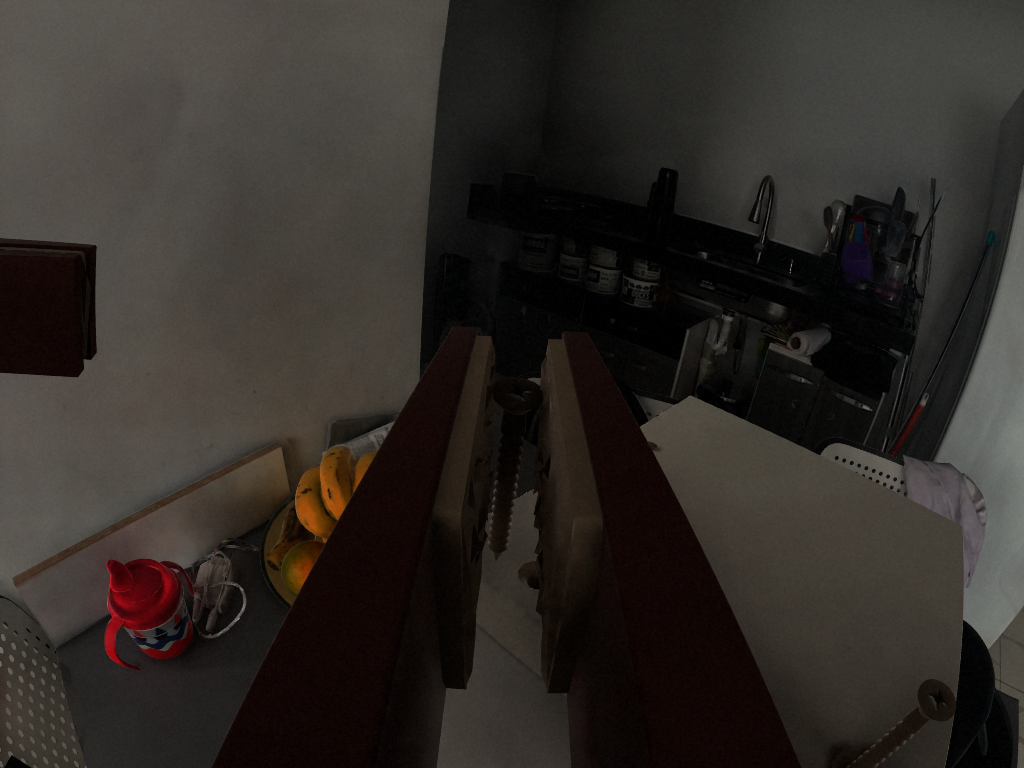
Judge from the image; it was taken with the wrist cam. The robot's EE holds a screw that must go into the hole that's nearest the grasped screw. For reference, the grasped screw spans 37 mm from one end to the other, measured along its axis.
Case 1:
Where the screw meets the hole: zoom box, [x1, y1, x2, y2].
[410, 430, 630, 650]
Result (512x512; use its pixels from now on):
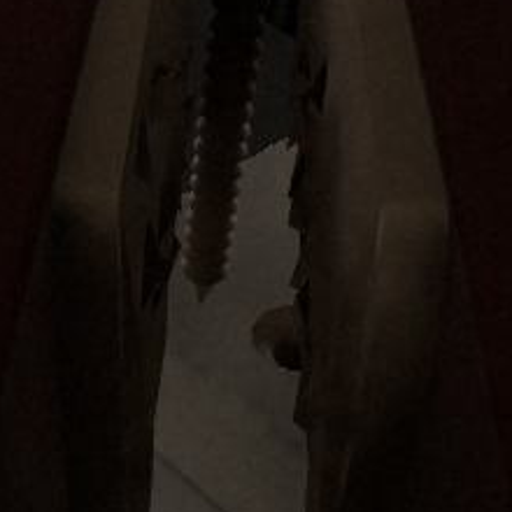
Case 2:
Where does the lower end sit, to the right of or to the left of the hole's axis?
left
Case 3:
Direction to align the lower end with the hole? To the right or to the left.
right
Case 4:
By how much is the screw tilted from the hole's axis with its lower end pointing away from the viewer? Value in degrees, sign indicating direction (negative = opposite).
6.6
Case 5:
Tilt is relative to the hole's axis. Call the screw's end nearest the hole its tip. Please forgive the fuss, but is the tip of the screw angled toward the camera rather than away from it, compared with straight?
No
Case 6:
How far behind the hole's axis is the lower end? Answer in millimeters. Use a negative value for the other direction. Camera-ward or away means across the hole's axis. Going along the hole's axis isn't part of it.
-3.0
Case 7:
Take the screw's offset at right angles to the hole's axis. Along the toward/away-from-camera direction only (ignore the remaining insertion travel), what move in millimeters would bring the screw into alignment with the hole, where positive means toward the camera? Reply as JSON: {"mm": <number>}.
{"mm": -3.0}
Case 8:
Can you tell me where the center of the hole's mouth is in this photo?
(298, 338)
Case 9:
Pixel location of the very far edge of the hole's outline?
(301, 310)
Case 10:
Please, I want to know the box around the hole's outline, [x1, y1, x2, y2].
[259, 310, 337, 367]
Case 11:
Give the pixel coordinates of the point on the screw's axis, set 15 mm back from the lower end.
(217, 173)
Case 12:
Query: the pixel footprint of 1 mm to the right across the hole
12.3
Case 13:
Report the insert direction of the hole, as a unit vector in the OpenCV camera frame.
[-0.11, 0.90, 0.43]
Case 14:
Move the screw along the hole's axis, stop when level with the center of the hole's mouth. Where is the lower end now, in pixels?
(194, 348)
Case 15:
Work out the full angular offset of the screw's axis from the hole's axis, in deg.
6.7
